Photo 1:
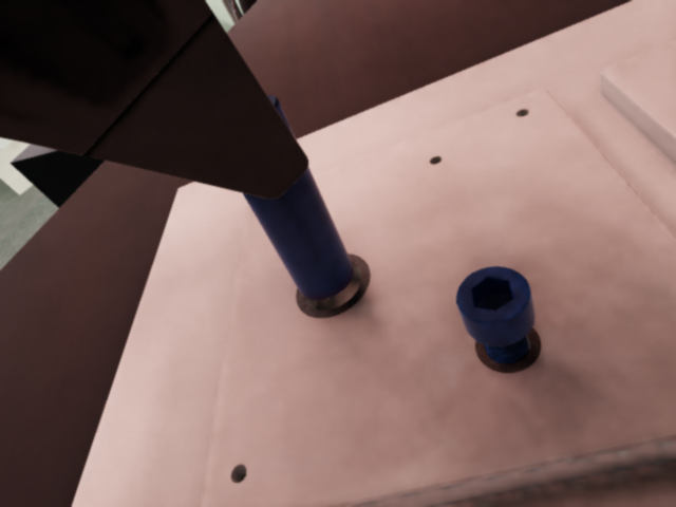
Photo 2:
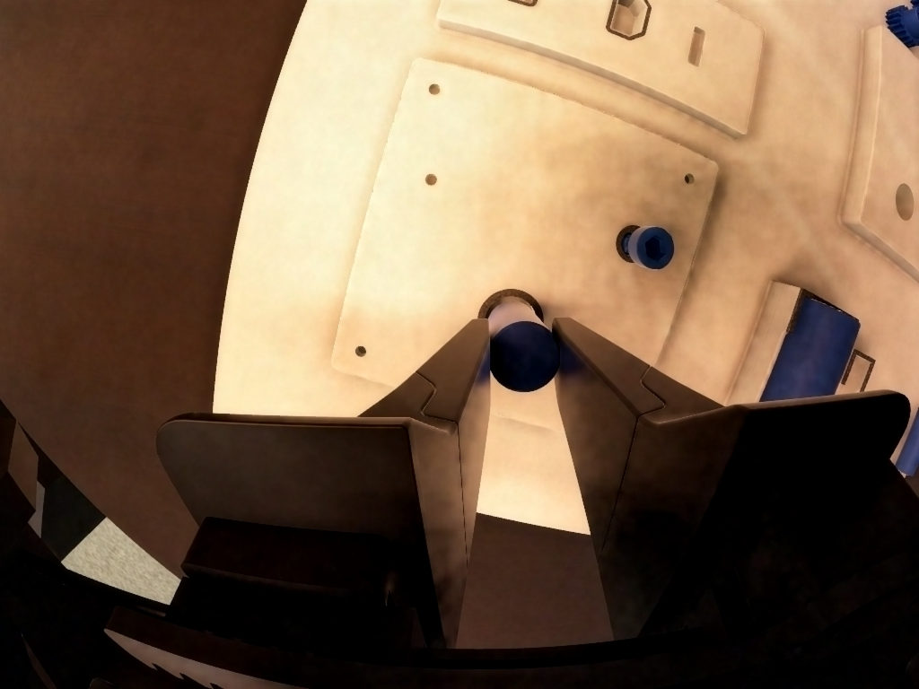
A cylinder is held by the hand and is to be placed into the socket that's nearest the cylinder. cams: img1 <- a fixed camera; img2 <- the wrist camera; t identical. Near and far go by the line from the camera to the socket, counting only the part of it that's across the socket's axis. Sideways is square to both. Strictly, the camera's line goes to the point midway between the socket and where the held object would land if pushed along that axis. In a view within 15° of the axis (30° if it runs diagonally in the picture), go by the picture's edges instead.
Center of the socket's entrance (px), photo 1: (332, 284)
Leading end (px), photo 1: (326, 278)
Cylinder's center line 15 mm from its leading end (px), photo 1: (305, 237)
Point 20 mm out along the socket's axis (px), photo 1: (299, 234)
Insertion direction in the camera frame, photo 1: [0.39, 0.65, 0.65]
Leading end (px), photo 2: (512, 325)
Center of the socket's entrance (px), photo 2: (510, 322)
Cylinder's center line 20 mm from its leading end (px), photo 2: (516, 335)
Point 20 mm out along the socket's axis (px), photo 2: (517, 336)
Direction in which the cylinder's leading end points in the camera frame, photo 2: [0.05, -0.18, 0.98]
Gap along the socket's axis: 3 mm
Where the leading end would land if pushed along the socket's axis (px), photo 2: (511, 323)
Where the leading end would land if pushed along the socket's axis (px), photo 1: (331, 285)

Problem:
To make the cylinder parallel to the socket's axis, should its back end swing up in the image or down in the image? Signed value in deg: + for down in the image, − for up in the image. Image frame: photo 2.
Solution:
4

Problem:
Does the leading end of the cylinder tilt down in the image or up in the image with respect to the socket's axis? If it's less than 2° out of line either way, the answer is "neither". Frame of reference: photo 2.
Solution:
Down

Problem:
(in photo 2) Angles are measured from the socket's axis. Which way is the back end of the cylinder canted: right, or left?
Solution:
It's canted left.

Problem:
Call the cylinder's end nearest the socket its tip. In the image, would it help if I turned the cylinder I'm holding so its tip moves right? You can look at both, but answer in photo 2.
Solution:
No
